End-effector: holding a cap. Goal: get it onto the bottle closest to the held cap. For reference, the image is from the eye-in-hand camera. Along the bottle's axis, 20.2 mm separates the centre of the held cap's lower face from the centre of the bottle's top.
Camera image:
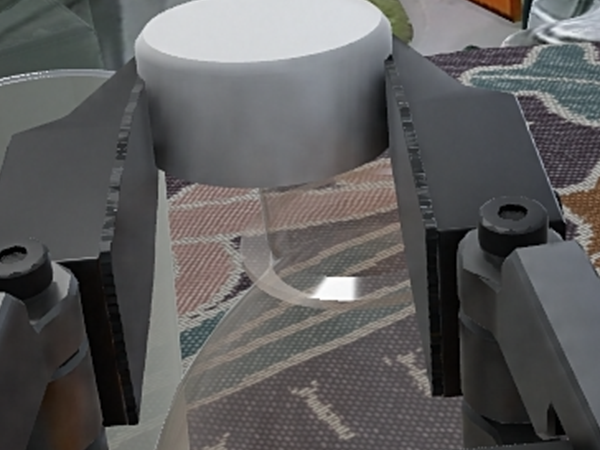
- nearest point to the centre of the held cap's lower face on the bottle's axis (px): (351, 94)

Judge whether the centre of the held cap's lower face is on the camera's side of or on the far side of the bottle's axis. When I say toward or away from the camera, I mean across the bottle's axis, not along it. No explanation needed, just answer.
camera's side

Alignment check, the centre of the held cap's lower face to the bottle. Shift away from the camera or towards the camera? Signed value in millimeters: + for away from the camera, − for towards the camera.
9.5
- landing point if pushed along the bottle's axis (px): (292, 268)
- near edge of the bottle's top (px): (382, 291)
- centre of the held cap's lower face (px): (271, 135)

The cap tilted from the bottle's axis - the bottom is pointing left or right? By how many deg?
4° left

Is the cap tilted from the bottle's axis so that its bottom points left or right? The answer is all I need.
left

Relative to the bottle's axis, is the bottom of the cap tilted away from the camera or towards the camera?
towards

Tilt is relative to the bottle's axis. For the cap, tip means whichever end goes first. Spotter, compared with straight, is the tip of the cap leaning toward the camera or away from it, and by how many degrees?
Toward the camera, 3°
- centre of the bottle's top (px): (368, 222)
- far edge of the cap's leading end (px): (268, 92)
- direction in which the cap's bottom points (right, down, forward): [0.05, 0.94, 0.34]
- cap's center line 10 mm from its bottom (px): (265, 63)
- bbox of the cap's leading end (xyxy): [146, 91, 395, 188]
